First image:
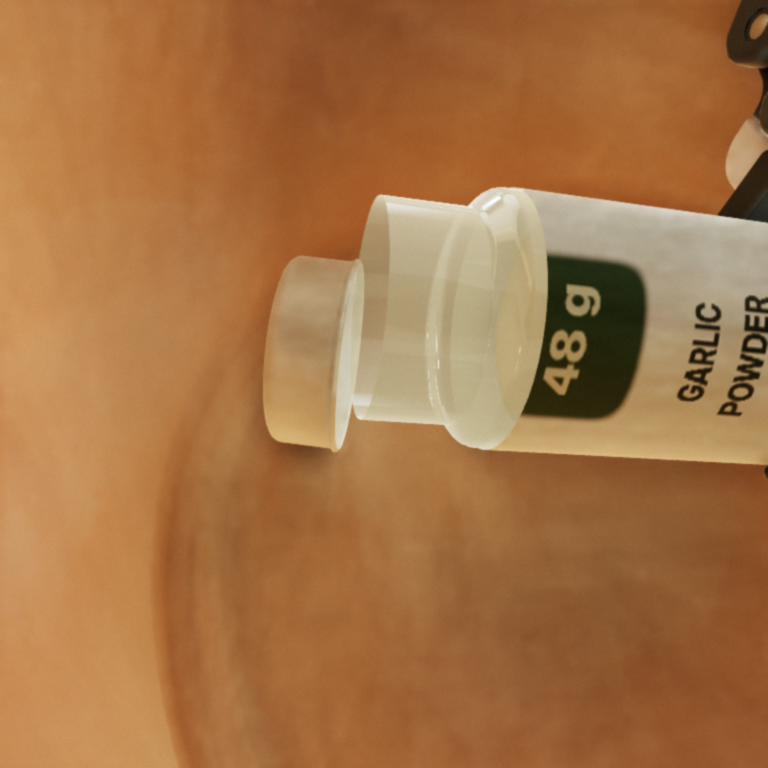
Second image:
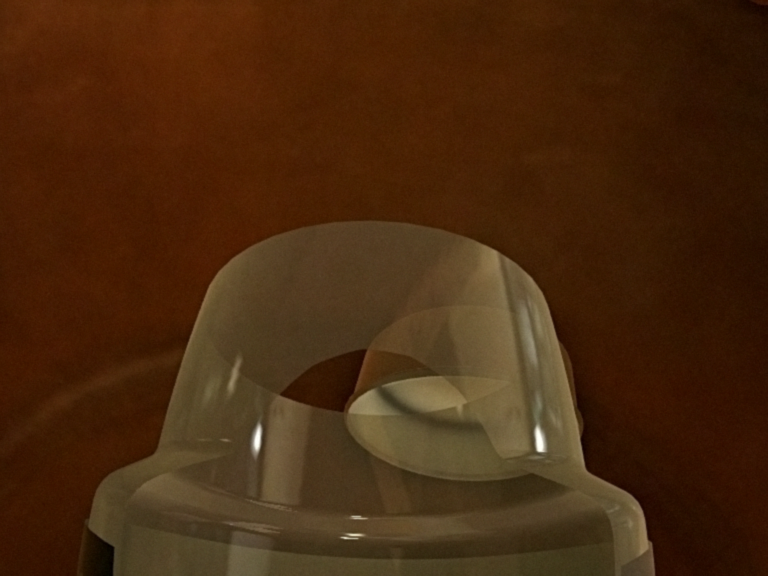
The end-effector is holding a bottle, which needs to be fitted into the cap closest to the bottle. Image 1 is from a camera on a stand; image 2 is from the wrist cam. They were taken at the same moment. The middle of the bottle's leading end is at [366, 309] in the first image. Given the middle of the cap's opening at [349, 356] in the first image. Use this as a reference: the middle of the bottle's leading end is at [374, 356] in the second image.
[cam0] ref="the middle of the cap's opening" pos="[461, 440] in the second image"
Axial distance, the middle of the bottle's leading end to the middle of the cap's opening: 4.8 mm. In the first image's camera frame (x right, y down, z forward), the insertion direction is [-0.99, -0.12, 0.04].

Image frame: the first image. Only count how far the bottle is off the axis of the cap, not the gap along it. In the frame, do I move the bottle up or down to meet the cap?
down
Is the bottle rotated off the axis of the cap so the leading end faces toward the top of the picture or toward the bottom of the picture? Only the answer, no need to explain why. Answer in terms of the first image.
Down
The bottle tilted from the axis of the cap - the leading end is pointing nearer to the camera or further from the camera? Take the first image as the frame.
Nearer
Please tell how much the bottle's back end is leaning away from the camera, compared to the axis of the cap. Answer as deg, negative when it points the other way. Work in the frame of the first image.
13
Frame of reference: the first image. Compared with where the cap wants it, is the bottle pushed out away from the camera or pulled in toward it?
Pulled in
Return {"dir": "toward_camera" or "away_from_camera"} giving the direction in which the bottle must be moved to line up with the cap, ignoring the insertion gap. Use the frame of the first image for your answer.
{"dir": "away_from_camera"}
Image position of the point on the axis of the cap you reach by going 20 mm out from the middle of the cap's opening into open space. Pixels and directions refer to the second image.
[445, 557]
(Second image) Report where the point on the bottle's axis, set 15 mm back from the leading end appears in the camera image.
[369, 503]
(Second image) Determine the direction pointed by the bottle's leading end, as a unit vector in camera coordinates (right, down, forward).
[0.02, -0.77, 0.64]
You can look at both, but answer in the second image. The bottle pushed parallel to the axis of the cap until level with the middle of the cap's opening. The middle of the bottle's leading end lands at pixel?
[384, 322]
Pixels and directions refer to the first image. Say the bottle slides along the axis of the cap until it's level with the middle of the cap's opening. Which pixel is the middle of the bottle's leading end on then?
[337, 305]
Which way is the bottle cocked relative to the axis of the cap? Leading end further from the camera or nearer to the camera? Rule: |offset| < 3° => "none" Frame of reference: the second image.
Nearer
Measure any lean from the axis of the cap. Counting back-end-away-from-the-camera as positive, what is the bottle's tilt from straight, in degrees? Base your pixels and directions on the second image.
9 degrees
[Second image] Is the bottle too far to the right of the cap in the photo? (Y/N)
N
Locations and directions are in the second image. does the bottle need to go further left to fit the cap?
no
